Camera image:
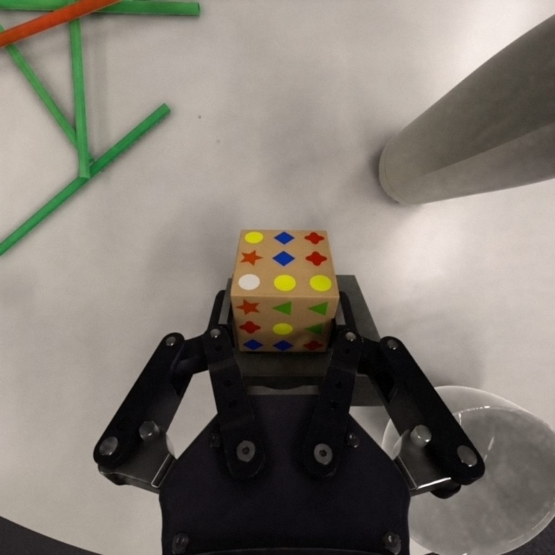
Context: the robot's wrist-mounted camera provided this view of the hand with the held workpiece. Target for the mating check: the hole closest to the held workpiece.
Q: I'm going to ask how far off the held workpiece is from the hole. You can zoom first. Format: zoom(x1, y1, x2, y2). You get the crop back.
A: zoom(200, 230, 420, 450)
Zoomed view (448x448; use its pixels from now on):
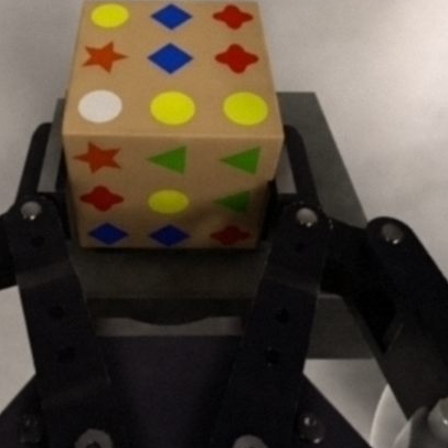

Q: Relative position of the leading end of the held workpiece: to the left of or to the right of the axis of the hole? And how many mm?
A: 3 mm left

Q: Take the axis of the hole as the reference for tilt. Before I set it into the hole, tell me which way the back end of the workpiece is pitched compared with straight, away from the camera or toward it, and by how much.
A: Toward the camera by 11°

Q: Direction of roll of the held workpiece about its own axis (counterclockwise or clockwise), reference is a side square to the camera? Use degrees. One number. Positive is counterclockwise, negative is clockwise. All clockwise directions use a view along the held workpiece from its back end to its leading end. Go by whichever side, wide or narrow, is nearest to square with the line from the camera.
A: 1

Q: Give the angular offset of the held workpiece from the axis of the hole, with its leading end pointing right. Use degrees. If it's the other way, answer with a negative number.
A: 1

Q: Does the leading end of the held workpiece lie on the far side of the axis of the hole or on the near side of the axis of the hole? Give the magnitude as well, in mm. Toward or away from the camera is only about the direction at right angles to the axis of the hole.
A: 3 mm to the near side

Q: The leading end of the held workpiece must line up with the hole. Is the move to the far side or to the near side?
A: Far side

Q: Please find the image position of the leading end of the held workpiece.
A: x=167, y=178

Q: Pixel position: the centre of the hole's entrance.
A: x=176, y=188

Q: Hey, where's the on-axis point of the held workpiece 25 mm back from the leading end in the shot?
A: x=168, y=129

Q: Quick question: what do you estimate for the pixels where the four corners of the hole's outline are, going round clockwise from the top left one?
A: x=101, y=136, x=244, y=137, x=268, y=253, x=89, y=253

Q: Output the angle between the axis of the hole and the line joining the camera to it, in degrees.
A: 45

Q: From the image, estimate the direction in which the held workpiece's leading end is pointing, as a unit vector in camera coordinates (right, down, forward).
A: [0.00, 0.69, 0.72]

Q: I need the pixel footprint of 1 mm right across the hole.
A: 2.9

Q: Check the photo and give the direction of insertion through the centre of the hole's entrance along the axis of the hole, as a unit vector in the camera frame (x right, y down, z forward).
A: [-0.02, 0.81, 0.58]

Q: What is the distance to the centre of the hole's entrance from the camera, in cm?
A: 20.3 cm

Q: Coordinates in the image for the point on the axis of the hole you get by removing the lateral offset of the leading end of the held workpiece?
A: x=176, y=172

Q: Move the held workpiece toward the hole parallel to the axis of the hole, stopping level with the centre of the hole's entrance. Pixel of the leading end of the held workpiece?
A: x=167, y=194

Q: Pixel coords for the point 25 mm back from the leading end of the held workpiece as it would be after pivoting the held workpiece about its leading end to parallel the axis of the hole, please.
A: x=170, y=119
